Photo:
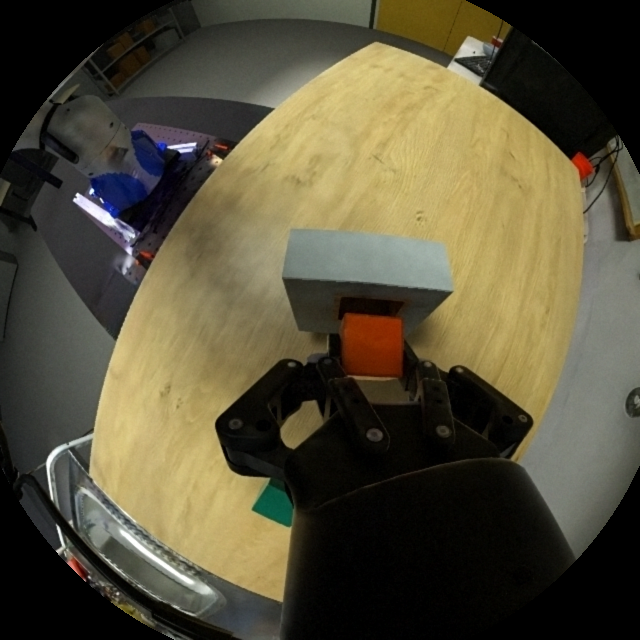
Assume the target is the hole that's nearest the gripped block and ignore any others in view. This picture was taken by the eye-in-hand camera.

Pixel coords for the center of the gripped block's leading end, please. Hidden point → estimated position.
[368, 322]
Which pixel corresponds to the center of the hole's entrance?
[368, 311]
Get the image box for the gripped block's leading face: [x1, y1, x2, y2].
[338, 311, 404, 331]
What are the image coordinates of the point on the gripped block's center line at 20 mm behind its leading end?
[367, 350]
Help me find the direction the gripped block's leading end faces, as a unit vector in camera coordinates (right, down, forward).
[0.09, -0.96, 0.28]
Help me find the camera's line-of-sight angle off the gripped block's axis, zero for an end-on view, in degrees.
73.7
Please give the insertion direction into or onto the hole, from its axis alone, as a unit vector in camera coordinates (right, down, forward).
[0.08, -0.94, 0.34]
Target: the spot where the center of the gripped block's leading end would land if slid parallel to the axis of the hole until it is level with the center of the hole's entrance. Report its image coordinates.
[368, 311]
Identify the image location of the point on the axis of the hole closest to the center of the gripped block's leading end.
[368, 322]
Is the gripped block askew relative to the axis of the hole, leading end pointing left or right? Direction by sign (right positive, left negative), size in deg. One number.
1.2
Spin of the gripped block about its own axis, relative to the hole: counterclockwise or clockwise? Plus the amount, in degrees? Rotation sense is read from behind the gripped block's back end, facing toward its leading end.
2.1 degrees clockwise
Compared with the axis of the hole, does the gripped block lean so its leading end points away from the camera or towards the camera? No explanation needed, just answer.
Towards
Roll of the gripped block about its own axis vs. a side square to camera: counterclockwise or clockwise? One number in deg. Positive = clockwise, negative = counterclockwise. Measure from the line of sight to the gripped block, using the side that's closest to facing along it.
11.6
